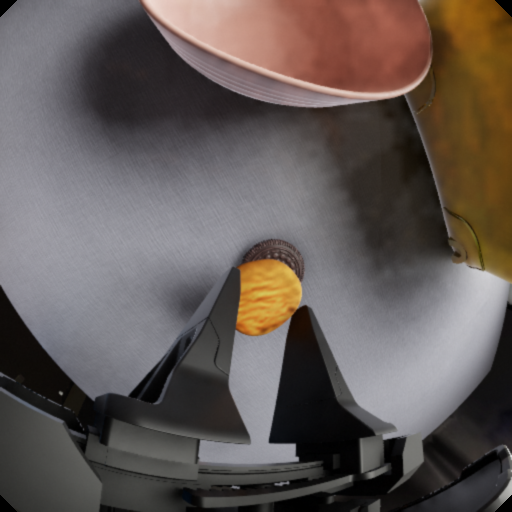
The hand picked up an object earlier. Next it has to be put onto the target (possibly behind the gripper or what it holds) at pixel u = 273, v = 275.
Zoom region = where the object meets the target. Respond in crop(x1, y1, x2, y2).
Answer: crop(110, 200, 290, 380)
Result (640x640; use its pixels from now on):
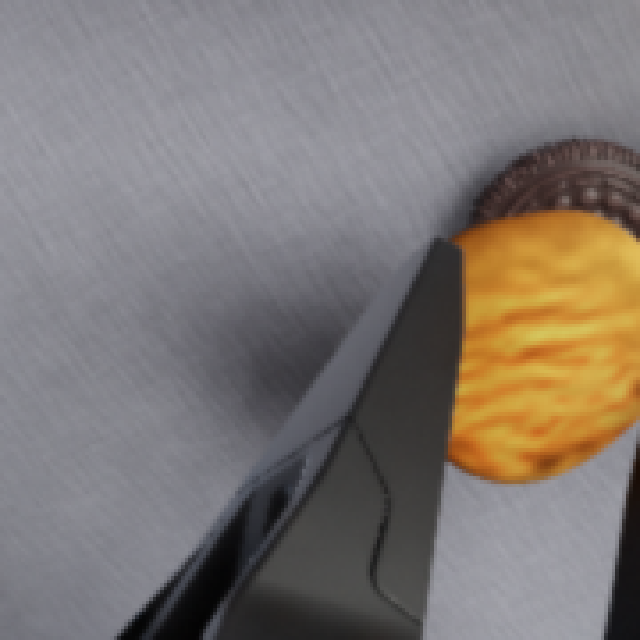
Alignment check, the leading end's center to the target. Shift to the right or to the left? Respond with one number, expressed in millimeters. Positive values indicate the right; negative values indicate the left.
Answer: 15
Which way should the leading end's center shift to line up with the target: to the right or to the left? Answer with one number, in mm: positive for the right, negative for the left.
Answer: 15
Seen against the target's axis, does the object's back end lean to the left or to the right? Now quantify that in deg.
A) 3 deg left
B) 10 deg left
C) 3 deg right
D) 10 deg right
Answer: C
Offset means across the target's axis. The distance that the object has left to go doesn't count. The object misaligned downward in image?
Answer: Yes
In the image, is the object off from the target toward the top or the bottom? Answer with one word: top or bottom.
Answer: bottom
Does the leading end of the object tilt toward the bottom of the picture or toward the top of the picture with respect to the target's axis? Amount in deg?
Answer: Up, 7 deg
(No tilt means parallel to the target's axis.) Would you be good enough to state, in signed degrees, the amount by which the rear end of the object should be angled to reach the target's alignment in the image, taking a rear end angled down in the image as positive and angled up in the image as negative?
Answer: -7°
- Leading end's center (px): (529, 344)
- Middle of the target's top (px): (582, 266)
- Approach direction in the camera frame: [-0.21, -0.24, 0.95]
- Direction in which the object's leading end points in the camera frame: [-0.26, -0.36, 0.90]
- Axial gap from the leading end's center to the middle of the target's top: 26 mm
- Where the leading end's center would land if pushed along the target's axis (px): (496, 284)
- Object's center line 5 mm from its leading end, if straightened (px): (537, 358)
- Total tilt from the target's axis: 8 deg
